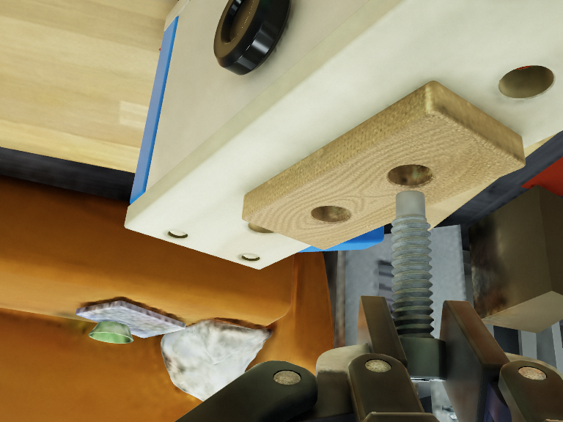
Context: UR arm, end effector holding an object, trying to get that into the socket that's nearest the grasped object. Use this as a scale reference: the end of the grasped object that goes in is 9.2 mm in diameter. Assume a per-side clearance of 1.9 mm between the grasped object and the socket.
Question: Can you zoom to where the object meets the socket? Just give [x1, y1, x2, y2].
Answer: [320, 110, 510, 300]
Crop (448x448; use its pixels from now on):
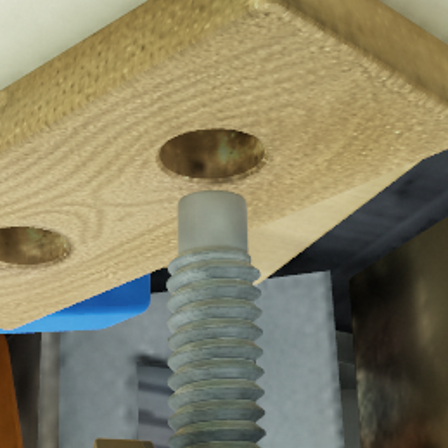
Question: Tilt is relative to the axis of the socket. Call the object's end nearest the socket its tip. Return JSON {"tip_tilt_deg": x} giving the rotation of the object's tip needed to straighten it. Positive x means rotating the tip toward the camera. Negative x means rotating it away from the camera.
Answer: {"tip_tilt_deg": -8}
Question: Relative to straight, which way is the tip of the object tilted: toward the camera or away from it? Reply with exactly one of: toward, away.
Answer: toward
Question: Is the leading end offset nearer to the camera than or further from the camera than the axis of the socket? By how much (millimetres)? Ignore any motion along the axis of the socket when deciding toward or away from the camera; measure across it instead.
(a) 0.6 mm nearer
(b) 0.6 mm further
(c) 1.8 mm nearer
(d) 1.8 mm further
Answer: c
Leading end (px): x=211, y=199
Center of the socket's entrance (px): x=212, y=157
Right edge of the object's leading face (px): x=246, y=198
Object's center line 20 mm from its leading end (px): x=215, y=357
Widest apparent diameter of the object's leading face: 70 px
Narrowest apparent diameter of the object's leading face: 23 px
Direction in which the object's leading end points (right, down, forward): [0.05, -0.95, 0.31]
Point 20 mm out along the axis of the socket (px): x=217, y=300
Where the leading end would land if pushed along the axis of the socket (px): x=210, y=150
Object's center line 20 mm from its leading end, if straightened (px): x=217, y=349
